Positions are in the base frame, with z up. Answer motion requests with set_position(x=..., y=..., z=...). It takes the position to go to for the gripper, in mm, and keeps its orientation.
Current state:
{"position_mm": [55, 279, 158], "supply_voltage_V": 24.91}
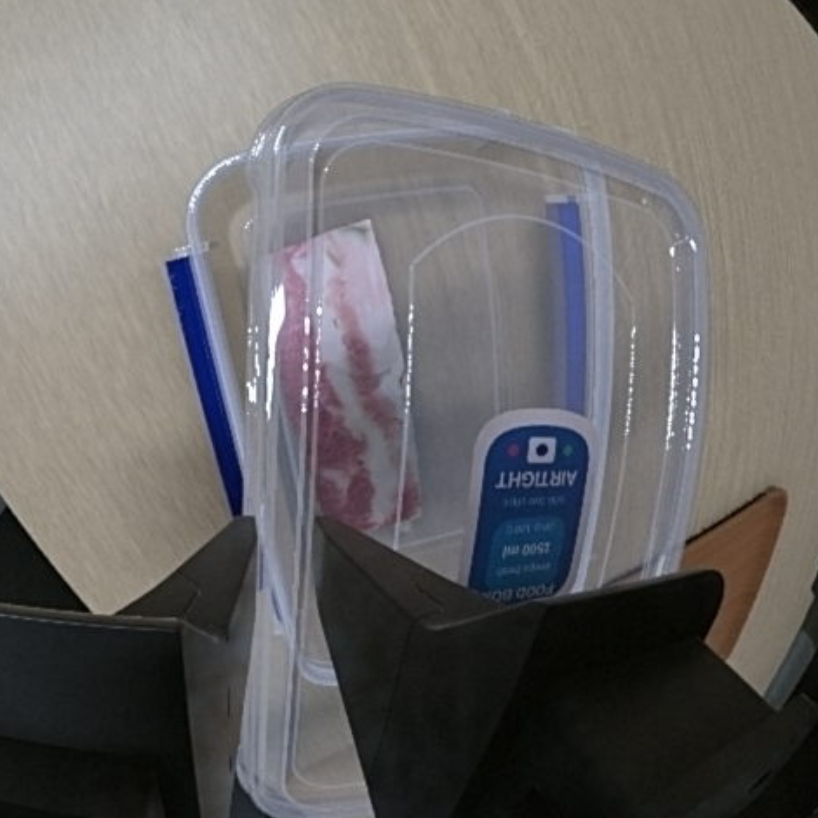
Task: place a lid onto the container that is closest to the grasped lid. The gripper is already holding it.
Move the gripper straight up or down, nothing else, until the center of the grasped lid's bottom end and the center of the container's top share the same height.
set_position(x=55, y=279, z=128)

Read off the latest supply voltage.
24.91 V
